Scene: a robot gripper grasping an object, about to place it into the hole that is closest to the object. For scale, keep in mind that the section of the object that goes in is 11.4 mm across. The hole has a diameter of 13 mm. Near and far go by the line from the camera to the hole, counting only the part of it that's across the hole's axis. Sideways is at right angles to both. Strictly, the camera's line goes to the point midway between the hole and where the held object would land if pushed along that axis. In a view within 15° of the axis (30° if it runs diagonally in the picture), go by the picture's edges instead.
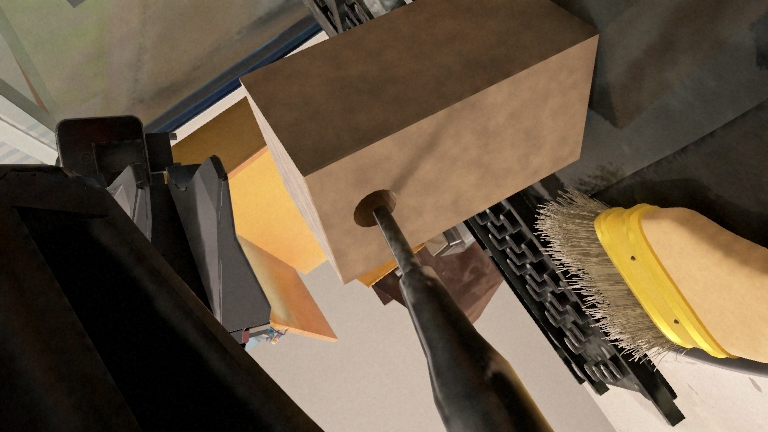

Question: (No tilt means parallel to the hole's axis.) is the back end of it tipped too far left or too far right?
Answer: left
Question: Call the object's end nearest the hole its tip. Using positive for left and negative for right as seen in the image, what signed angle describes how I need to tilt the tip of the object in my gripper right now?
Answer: 7°
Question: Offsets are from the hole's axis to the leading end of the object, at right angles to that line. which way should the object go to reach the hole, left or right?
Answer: left
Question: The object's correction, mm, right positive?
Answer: -0.7 mm
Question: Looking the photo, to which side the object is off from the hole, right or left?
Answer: Right
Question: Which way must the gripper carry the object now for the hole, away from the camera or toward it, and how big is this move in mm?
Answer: Toward the camera, 0.9 mm.
